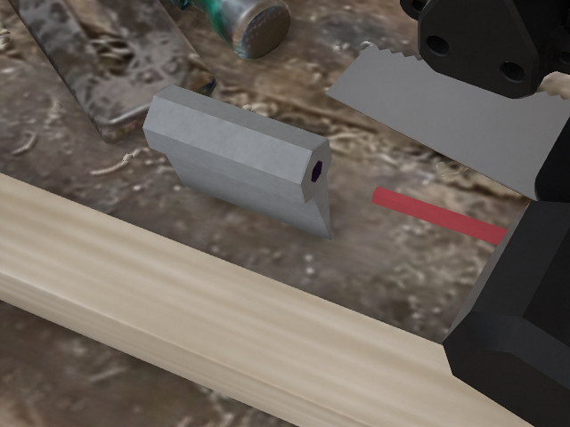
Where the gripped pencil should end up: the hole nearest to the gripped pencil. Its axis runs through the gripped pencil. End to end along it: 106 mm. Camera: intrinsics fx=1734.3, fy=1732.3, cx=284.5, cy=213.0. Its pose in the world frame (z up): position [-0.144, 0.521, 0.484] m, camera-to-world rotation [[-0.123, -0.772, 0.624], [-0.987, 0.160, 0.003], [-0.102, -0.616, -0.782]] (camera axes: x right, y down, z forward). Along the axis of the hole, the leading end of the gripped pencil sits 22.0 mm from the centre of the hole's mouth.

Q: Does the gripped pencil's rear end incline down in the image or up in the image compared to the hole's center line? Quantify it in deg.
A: up, 1°

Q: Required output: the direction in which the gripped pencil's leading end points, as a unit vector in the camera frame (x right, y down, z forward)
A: [-0.88, -0.31, 0.37]

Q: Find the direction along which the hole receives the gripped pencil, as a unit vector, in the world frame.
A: [0.58, 0.81, 0.00]

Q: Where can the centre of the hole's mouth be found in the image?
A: [316, 171]

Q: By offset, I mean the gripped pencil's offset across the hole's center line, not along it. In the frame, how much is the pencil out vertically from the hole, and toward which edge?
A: 0.7 mm, toward the bottom edge

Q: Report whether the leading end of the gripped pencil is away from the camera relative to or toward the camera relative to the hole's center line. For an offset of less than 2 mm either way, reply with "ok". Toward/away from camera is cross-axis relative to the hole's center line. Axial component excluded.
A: toward

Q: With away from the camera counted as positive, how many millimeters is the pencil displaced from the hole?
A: -4.0 mm

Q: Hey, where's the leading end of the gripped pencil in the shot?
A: [375, 194]

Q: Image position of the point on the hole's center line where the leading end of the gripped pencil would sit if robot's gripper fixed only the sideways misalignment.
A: [380, 194]

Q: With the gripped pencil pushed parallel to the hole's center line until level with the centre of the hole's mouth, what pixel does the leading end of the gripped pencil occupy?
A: [311, 172]

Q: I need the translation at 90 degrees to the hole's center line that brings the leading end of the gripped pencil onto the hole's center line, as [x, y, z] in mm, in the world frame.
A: [2.3, -1.7, -2.9]

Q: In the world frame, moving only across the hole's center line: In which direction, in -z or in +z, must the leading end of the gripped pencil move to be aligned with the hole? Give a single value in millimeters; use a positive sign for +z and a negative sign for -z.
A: -2.9
